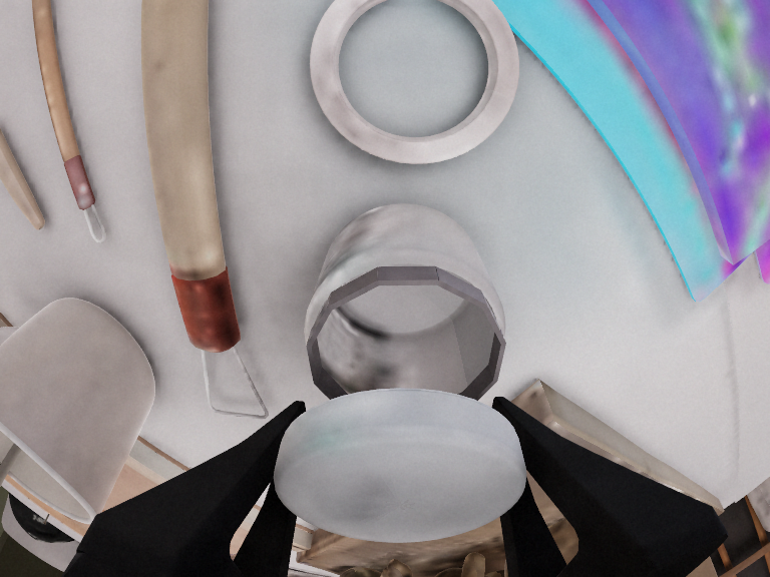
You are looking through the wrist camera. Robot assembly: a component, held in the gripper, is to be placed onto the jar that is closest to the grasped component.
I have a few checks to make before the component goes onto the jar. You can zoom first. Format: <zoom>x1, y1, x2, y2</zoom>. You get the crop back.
<zoom>250, 217, 610, 577</zoom>
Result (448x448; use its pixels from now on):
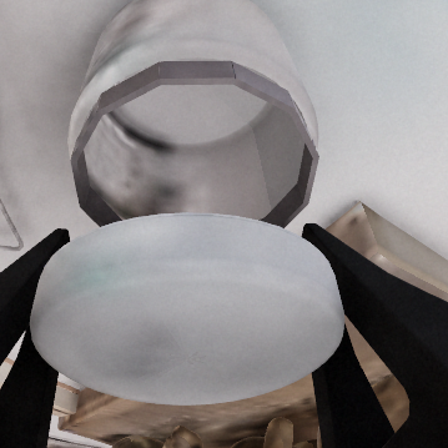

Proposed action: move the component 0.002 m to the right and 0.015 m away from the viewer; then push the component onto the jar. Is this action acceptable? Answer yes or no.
No. That move goes the wrong way. Move the component 0.002 m to the right and 0.015 m toward the viewer. Then push it straight on.

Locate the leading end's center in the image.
(187, 311)

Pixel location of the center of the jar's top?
(195, 185)

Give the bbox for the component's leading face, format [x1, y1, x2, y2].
[39, 212, 335, 369]

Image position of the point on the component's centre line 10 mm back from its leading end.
(187, 354)

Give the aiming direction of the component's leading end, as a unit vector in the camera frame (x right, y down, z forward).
[0.02, -0.52, 0.86]

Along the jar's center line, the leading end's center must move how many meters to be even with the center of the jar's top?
0.023 m

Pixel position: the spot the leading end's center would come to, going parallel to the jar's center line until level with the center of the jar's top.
(186, 231)
